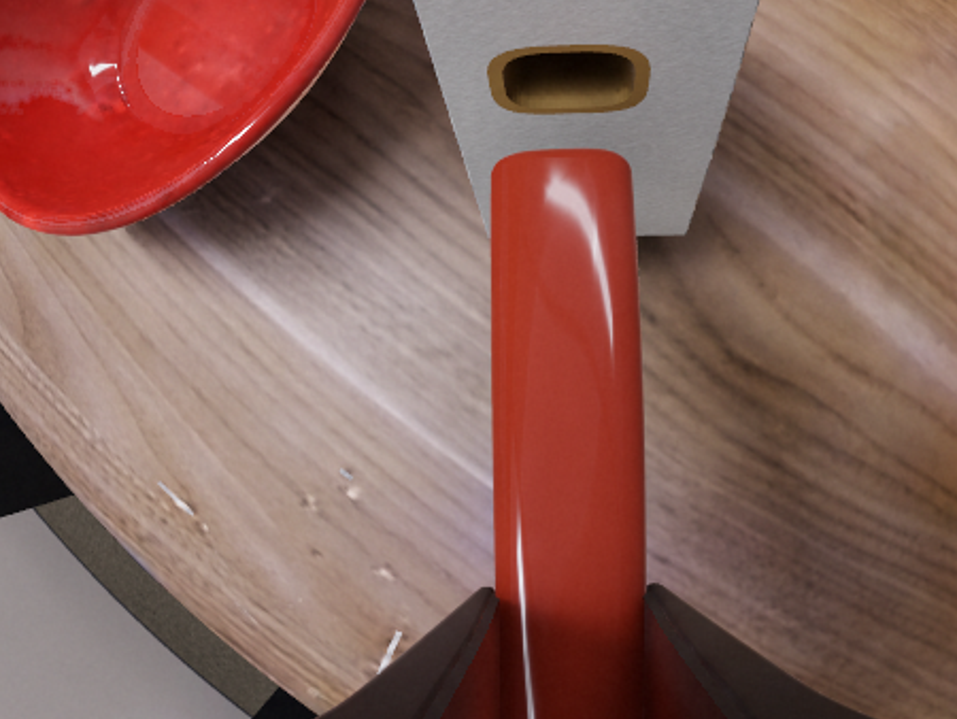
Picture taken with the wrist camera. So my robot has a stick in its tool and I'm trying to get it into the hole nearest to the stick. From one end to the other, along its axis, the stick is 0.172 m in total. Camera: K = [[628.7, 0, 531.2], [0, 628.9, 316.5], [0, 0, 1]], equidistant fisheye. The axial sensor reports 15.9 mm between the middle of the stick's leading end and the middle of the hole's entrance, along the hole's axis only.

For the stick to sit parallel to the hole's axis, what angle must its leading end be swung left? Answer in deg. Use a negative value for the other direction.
-0.9

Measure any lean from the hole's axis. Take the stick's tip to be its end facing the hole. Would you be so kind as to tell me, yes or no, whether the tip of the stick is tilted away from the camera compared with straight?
Yes

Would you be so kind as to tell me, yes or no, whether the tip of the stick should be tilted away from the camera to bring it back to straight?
No

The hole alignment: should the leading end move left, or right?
right

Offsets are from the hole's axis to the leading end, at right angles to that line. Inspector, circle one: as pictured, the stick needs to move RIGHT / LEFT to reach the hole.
Right

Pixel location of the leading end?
(561, 164)

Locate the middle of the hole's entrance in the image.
(569, 81)

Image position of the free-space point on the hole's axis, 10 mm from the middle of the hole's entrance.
(570, 131)

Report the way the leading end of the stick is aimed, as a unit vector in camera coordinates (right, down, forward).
[0.00, -0.91, 0.41]

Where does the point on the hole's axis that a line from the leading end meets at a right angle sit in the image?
(571, 164)

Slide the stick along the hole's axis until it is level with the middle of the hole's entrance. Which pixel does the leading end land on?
(559, 81)
